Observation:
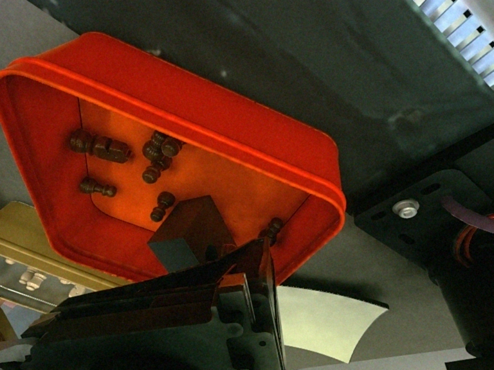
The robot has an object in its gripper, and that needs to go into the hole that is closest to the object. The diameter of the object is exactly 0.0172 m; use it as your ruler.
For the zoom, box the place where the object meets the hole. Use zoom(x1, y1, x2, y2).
zoom(170, 200, 270, 300)
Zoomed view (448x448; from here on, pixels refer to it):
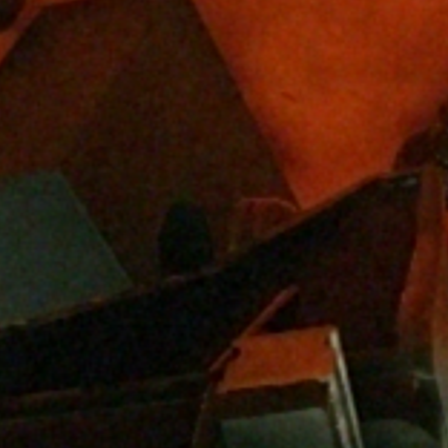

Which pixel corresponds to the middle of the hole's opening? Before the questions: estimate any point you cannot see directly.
x=187, y=252

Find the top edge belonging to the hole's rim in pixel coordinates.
x=184, y=200

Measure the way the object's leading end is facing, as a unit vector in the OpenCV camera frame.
[-0.95, 0.12, 0.29]

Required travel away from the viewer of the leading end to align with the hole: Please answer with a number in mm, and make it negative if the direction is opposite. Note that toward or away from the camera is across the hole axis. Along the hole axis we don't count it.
0.3

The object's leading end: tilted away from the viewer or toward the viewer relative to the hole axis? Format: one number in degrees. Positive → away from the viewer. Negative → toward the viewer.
-6

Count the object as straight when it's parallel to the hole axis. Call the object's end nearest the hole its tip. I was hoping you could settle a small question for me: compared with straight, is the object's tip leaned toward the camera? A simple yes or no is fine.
Yes

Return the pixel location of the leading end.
x=244, y=249

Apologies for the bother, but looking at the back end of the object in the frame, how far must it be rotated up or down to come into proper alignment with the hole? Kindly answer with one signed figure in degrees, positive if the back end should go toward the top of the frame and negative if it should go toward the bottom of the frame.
+3°
